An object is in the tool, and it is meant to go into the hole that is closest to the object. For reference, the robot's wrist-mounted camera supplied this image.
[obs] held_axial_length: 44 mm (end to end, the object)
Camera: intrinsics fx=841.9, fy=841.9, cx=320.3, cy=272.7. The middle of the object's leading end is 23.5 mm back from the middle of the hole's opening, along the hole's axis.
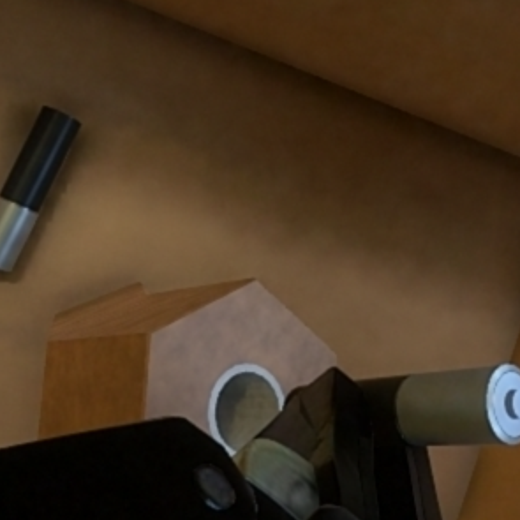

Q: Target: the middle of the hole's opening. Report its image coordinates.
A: [248, 412]

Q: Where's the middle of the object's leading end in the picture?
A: [303, 416]

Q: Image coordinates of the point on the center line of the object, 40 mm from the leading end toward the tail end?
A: [497, 406]

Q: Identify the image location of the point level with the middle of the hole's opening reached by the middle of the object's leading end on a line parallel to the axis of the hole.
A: [223, 413]

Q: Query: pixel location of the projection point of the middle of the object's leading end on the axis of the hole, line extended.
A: [329, 416]

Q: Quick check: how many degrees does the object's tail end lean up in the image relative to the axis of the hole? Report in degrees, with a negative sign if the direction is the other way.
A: 4

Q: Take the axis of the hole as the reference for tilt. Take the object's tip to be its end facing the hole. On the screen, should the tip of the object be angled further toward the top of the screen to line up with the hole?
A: Yes

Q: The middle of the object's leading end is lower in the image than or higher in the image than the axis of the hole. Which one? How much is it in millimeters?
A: 0 mm

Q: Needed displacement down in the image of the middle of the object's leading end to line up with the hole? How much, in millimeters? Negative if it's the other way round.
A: 0

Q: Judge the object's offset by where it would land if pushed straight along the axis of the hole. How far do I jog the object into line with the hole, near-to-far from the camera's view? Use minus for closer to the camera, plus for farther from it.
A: +6 mm

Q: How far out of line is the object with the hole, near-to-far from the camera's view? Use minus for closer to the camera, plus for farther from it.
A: -6 mm

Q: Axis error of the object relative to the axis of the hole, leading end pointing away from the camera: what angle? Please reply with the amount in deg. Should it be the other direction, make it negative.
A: 0

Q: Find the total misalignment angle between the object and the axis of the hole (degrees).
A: 4°
